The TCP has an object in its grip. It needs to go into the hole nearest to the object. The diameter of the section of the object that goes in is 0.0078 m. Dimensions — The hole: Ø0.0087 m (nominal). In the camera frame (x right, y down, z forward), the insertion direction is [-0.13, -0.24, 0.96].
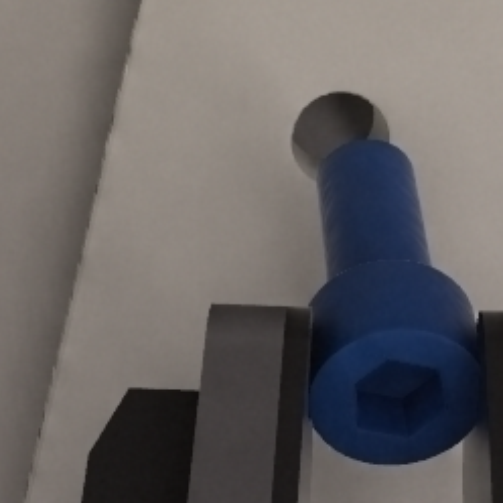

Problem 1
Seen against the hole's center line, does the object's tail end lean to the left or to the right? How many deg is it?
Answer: 1° left
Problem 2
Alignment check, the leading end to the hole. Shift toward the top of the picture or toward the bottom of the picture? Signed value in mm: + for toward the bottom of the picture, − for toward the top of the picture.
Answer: 1.7
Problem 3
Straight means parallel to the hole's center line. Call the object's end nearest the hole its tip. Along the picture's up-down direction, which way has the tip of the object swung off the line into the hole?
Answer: Upward
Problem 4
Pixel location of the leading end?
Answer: (365, 176)
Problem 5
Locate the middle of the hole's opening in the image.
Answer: (340, 140)
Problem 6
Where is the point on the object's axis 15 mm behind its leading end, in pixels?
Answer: (382, 293)
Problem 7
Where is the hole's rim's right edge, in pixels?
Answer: (388, 139)
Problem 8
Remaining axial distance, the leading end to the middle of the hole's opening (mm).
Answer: Can't tell exactly from nearly end-on: roughly 14 to 31 mm. A look from the side would settle it.
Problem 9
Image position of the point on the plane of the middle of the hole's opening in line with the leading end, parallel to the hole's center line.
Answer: (340, 122)
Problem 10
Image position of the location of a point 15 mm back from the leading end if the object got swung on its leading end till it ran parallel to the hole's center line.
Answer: (386, 223)
